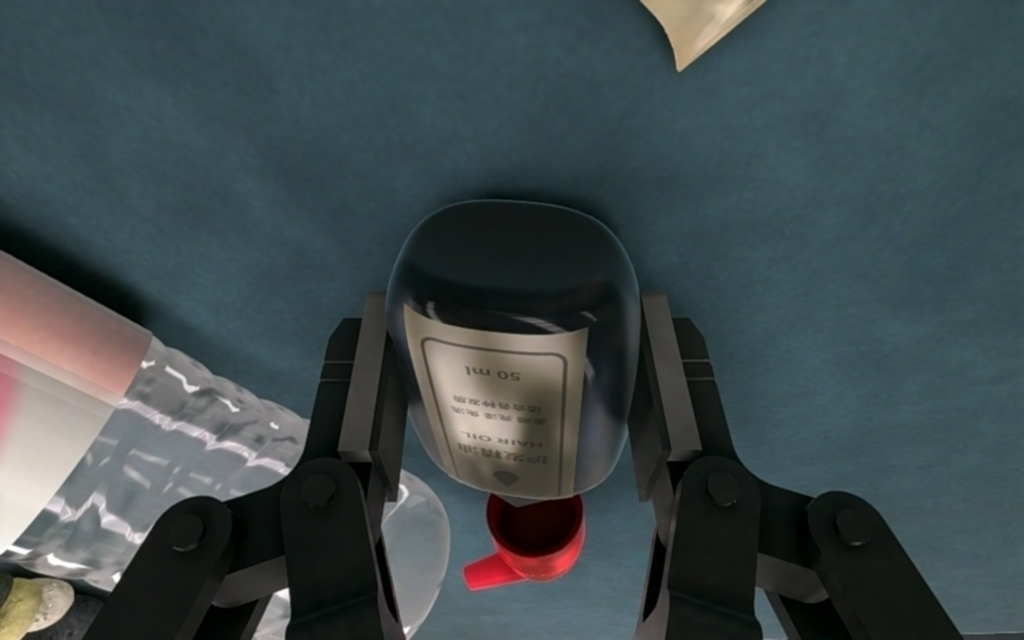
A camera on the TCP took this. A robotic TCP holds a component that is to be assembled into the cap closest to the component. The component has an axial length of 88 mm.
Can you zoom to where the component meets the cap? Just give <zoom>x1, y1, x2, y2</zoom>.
<zoom>330, 240, 710, 620</zoom>
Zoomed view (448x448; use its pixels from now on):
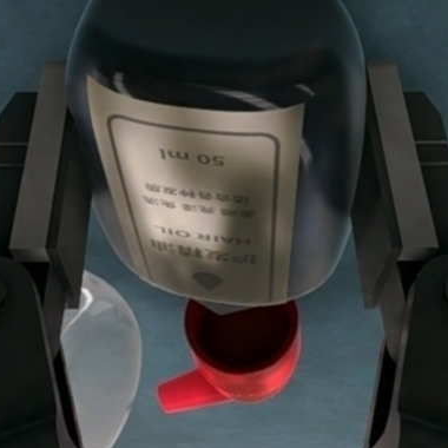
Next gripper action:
Tilt the component's rear end 4° left and 5° away from the camera, pivoting on its leading end. Shift the component 1.6 mm towards the camera. Then slide it straight in.
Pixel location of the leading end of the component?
(228, 263)
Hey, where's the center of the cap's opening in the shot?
(240, 316)
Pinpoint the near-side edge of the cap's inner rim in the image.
(251, 366)
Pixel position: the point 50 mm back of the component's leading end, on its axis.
(220, 153)
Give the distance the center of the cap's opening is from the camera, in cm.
20.3 cm
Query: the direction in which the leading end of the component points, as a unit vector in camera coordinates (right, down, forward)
[0.05, 0.60, 0.80]
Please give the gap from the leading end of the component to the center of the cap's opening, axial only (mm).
27.5 mm
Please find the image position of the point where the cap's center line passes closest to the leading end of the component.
(230, 268)
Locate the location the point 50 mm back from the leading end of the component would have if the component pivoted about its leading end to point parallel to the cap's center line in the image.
(200, 138)
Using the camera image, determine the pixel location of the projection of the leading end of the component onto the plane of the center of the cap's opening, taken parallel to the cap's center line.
(239, 311)
